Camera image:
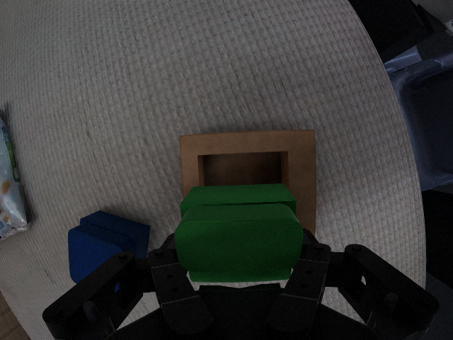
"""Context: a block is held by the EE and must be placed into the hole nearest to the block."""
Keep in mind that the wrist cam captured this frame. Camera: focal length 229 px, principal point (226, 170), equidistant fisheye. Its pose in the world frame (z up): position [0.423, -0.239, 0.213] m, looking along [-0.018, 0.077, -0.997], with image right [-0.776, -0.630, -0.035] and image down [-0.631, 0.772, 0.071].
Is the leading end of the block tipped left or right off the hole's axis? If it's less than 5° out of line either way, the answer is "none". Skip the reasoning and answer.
none
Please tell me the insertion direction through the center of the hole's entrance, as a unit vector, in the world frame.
[0.00, 0.00, -1.00]
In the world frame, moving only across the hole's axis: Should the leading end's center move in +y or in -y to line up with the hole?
-y
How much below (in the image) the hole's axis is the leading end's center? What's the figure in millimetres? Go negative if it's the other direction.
19.8
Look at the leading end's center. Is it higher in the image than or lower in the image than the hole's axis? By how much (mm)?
Lower, 19.8 mm
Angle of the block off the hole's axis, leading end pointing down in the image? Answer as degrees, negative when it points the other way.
-7
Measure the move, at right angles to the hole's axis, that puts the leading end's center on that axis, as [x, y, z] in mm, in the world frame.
[9.3, -18.0, 0.0]
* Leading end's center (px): (239, 227)
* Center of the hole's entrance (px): (245, 198)
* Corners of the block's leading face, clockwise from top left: (192, 186), (283, 183), (280, 260), (200, 263)
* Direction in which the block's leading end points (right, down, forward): [0.05, -0.19, 0.98]
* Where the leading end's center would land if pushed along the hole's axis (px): (239, 223)
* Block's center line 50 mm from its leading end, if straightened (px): (241, 257)
